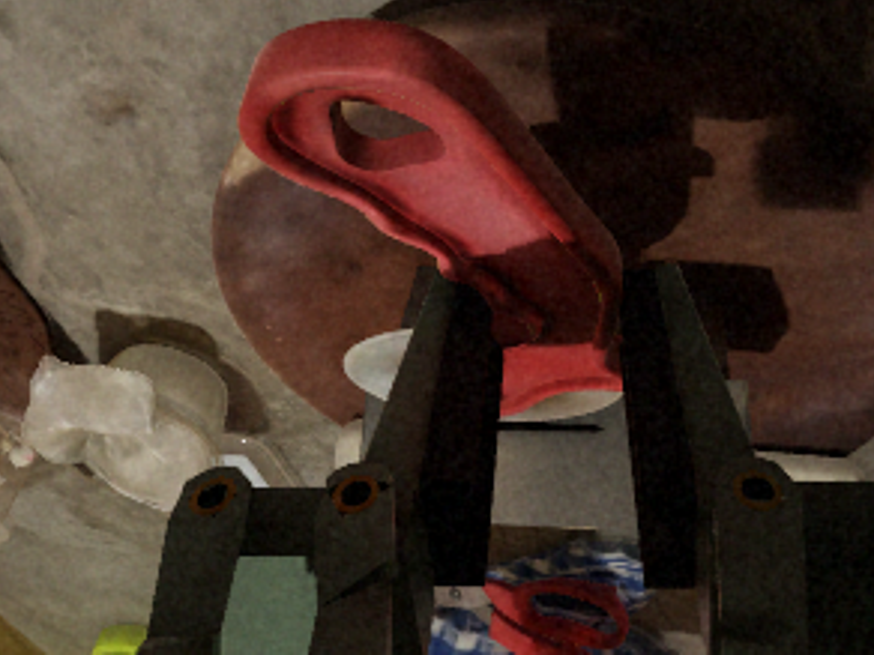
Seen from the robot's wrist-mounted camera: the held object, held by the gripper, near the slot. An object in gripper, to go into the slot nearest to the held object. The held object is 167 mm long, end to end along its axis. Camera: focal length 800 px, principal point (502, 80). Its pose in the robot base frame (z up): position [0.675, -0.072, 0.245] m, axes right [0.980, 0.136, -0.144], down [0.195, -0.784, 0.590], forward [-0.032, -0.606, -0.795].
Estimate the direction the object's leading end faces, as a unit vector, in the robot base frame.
[0.17, -0.95, -0.28]
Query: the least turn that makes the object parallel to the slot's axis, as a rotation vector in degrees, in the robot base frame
[14, 3, -2]
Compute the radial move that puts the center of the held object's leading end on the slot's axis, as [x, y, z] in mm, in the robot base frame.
[1.7, -0.4, 1.0]
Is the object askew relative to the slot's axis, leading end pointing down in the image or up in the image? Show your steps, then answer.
Leading end at (495, 420)
50 mm back along its center line: (477, 362)
If it were straight, that would be at (476, 420)
The difference has a component of 59.0 px up in the image
At about 4.61 px/mm, that's 59.0 / 4.61 = 12.8 mm
Its rear end leans asin(12.8 / 50) = 15° that way, so its leading end points down in the image
=> down
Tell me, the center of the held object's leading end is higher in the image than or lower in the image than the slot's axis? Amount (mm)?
higher, 1.4 mm
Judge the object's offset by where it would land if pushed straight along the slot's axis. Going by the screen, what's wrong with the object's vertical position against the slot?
It's high
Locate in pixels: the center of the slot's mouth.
(501, 425)
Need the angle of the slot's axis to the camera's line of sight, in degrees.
5 deg
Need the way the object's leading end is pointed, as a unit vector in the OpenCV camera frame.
[0.08, 0.61, 0.79]
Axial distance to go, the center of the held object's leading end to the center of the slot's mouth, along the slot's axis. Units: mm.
Hard to tell from nearly end-on: about 0 to 15 mm. A look from the side would help.
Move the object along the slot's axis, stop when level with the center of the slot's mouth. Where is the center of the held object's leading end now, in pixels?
(496, 420)
